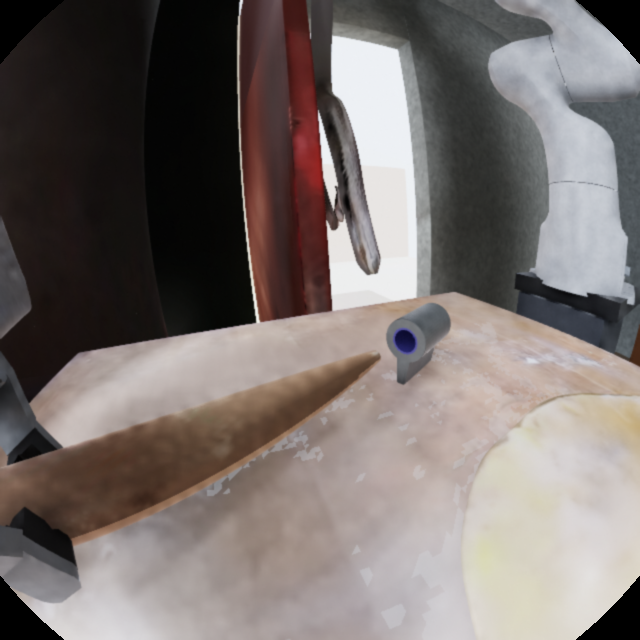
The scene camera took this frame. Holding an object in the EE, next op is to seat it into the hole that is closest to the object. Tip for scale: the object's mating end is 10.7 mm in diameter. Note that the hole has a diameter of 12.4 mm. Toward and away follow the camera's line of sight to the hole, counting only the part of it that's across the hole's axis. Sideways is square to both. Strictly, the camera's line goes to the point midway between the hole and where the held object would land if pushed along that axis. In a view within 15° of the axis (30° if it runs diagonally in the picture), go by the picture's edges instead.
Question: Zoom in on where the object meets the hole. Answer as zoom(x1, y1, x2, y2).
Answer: zoom(310, 300, 440, 430)
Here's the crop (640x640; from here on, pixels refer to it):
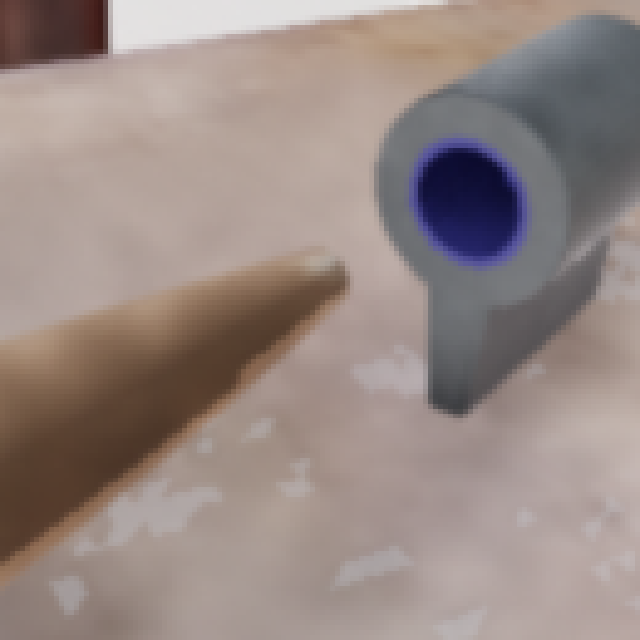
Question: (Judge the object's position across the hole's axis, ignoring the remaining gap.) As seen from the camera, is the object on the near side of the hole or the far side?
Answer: far
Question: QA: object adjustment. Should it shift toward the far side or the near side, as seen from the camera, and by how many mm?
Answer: Near side, 6.3 mm
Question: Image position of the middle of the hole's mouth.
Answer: (468, 203)
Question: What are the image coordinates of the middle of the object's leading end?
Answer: (329, 273)
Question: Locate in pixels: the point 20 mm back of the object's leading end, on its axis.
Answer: (198, 347)
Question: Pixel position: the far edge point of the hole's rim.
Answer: (429, 229)
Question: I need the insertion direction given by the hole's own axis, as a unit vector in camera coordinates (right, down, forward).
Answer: [0.71, -0.27, 0.65]
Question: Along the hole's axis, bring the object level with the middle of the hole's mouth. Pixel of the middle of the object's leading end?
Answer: (419, 215)
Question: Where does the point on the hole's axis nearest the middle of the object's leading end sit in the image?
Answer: (380, 262)
